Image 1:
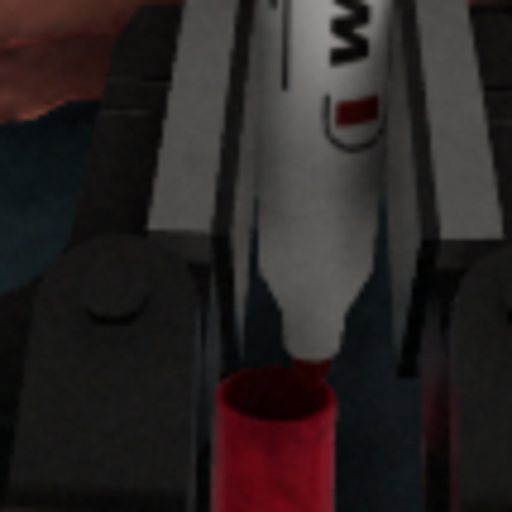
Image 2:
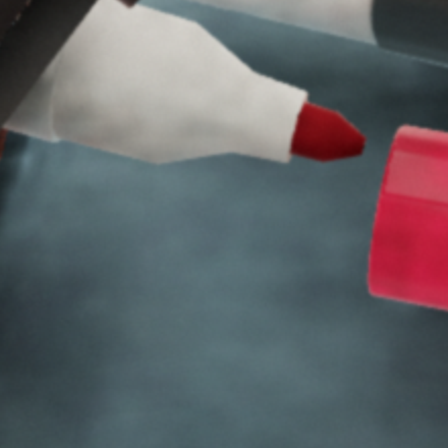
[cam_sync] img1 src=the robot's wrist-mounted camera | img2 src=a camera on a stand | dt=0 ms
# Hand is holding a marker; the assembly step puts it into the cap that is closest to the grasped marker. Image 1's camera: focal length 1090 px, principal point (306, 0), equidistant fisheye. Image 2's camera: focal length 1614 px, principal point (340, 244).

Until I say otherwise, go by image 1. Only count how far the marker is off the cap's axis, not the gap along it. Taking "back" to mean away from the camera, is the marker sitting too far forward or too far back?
too far forward
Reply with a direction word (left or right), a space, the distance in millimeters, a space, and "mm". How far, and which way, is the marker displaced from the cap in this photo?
right 4.1 mm
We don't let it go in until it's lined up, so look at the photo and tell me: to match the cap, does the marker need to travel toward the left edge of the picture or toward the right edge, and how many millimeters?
Toward the left edge, 4.1 mm
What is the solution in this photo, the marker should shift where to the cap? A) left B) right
A
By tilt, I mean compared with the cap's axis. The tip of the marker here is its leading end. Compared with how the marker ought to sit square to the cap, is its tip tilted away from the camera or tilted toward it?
Away from the camera
